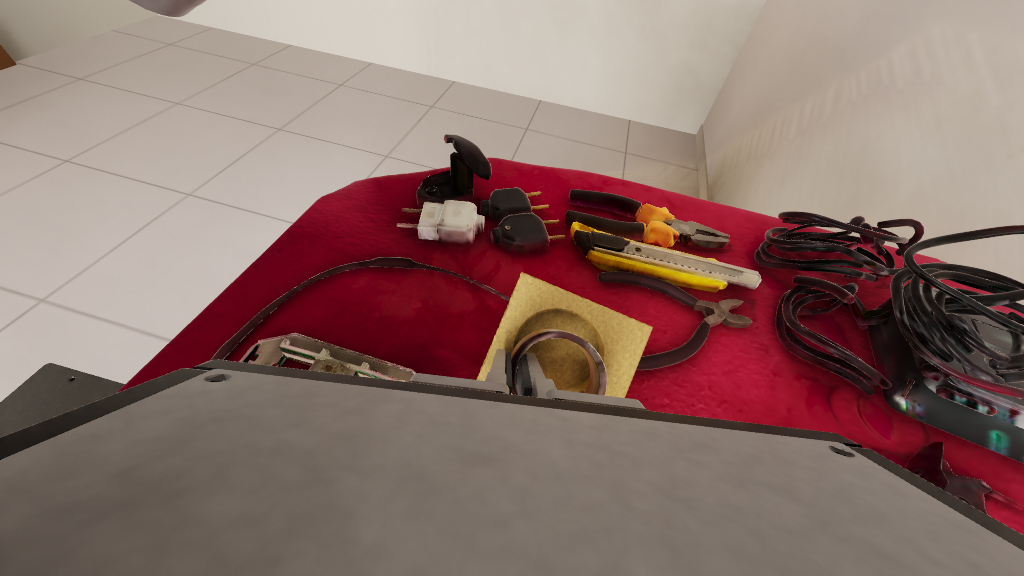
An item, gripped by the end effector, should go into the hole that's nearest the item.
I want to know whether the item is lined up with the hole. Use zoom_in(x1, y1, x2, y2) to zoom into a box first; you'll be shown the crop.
zoom_in(470, 290, 670, 490)
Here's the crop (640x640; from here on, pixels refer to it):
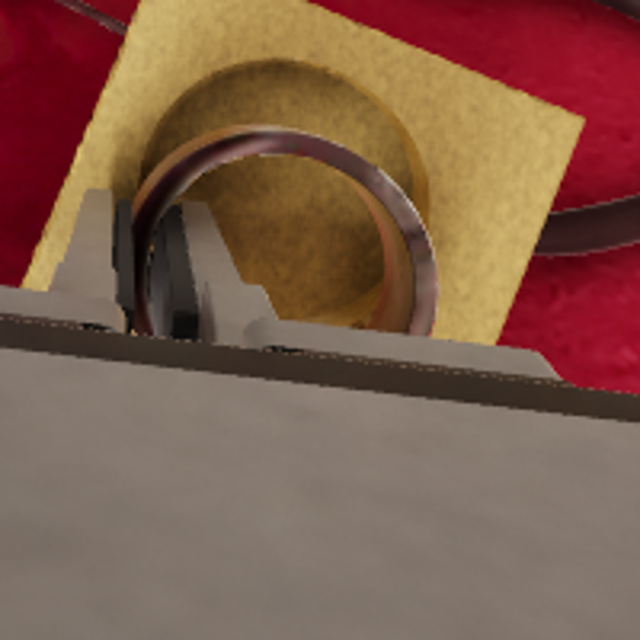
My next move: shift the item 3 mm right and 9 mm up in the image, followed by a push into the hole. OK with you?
Yes. It's already straight, so go ahead.
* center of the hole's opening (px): (284, 197)
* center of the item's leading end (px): (265, 260)
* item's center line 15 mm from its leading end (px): (280, 280)
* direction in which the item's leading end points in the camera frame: [-0.03, 0.03, 1.00]
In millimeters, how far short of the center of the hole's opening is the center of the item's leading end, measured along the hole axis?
Hard to tell from nearly end-on: about 0 to 11 mm. A look from the side would help.
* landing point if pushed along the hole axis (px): (262, 256)
